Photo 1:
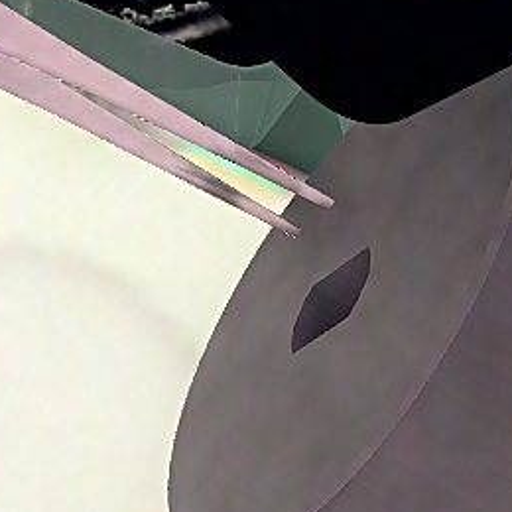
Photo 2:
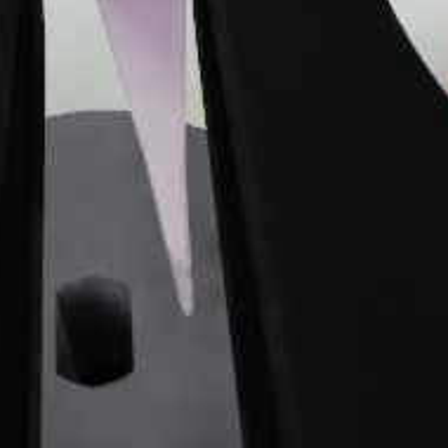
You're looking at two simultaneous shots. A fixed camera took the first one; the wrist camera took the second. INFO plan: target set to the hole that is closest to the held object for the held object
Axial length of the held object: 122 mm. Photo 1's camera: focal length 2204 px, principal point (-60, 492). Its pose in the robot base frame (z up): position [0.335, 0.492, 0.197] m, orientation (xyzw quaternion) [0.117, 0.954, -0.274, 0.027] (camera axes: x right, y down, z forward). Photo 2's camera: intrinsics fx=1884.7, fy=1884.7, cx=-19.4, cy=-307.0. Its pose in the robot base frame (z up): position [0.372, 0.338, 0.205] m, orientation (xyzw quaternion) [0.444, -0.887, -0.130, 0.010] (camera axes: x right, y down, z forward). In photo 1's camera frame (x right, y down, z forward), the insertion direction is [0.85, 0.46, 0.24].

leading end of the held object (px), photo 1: (314, 219)
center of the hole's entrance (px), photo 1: (330, 300)
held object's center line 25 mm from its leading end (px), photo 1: (37, 67)
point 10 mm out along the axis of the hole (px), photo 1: (222, 236)
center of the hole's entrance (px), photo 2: (93, 330)
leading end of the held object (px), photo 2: (186, 284)
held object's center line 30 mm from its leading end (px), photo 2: (155, 80)
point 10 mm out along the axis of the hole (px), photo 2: (80, 277)
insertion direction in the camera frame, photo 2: [0.15, 0.68, 0.72]
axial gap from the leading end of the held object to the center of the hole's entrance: 2.0 mm
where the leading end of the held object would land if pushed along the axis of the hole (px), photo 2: (187, 294)
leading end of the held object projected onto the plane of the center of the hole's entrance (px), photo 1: (334, 231)

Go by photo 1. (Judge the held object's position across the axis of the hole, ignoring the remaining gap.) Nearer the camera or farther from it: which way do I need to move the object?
Nearer the camera.

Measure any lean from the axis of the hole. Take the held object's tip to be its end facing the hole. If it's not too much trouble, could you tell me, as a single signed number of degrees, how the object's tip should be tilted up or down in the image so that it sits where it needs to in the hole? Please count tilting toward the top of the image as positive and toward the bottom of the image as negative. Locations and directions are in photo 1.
-2°

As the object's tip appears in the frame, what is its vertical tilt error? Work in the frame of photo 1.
Tip tilted up

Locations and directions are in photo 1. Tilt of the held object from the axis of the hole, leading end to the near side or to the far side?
near side

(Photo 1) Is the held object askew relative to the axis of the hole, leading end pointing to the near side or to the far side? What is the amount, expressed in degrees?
near side, 3°
